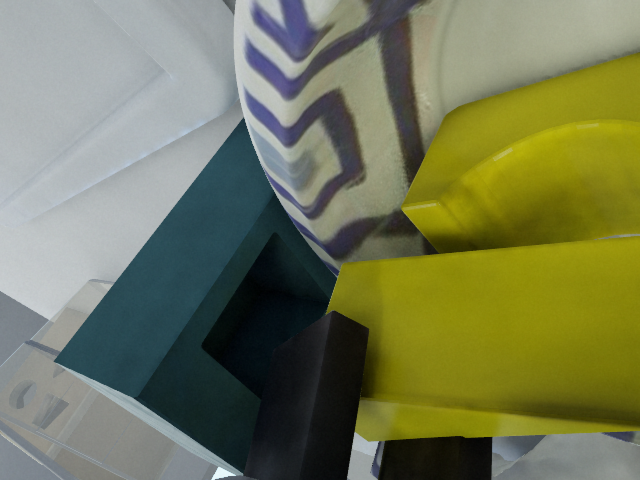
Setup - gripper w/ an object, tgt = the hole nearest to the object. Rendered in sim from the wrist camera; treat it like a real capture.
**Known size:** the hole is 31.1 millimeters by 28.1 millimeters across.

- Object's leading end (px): (353,352)
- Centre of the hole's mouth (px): (273,320)
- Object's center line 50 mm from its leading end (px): (626,360)
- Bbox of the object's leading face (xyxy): [297, 261, 396, 442]
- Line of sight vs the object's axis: 56°
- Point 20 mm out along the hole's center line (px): (341,335)
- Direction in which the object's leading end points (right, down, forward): [-0.79, 0.10, 0.60]
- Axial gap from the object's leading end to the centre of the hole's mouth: 22 mm
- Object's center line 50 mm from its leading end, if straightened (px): (624,417)
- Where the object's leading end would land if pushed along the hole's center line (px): (277,334)
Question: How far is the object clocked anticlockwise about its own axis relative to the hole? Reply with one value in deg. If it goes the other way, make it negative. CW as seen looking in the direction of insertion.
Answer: 4
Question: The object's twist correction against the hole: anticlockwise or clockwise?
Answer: The twist correction is clockwise.
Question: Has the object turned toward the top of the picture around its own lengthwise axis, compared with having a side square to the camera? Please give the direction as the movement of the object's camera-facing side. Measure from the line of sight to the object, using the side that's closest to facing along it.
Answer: Yes
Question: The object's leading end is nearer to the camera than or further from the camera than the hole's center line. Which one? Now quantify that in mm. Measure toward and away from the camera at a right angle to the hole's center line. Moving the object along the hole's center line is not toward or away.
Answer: Further, 2 mm
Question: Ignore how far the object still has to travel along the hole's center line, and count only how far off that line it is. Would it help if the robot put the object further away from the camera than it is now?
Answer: No
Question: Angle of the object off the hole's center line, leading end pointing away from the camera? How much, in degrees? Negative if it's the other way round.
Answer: 0
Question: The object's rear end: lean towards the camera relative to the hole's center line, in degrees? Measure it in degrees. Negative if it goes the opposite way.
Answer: 0
